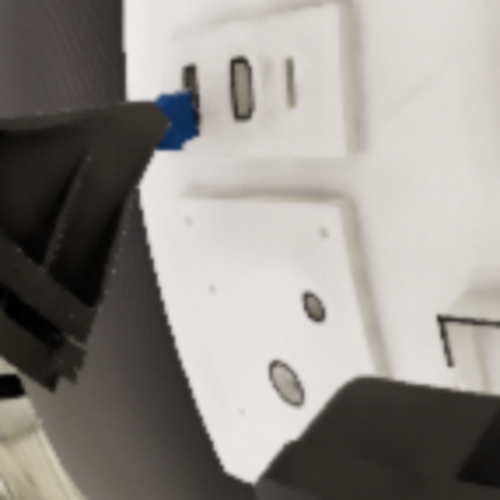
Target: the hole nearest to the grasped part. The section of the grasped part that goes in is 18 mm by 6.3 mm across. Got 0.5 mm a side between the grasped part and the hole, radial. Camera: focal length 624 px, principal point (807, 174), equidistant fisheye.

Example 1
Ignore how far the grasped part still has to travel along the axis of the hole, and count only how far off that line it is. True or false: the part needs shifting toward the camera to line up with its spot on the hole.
False
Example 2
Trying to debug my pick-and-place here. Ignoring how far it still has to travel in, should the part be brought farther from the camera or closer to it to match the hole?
Farther
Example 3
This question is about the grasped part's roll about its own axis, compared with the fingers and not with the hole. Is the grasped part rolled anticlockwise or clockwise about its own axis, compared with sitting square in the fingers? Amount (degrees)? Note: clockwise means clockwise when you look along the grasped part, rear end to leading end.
Unclear from this view: somewhere between 35.0° clockwise and 0.0°. A closer look or another angle would help.
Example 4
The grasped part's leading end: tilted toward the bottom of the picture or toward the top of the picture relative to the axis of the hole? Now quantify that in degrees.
Up, 10.5°
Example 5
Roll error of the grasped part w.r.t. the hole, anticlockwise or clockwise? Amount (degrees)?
Unclear from this view: somewhere between 13.0° clockwise and 21.0° anticlockwise. I'd look again from closer, or from another side.
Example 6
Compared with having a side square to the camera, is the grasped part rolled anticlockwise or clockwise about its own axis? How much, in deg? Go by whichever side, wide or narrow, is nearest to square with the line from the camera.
Can't tell exactly from this view: probably between 39.0° clockwise and 5.0° clockwise. I'd look again from closer, or from another side.
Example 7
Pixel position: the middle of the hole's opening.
(190, 95)
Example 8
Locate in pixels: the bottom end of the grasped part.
(191, 111)
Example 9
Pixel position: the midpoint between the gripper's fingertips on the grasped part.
(153, 110)
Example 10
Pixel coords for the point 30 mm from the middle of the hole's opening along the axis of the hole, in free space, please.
(133, 106)
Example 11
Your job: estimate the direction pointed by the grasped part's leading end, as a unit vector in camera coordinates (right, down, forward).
[0.00, -0.39, 0.92]
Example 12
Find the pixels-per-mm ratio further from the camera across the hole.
1.2
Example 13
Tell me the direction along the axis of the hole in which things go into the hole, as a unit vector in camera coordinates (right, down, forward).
[-0.01, -0.21, 0.98]
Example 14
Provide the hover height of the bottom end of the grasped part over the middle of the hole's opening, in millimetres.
7 mm
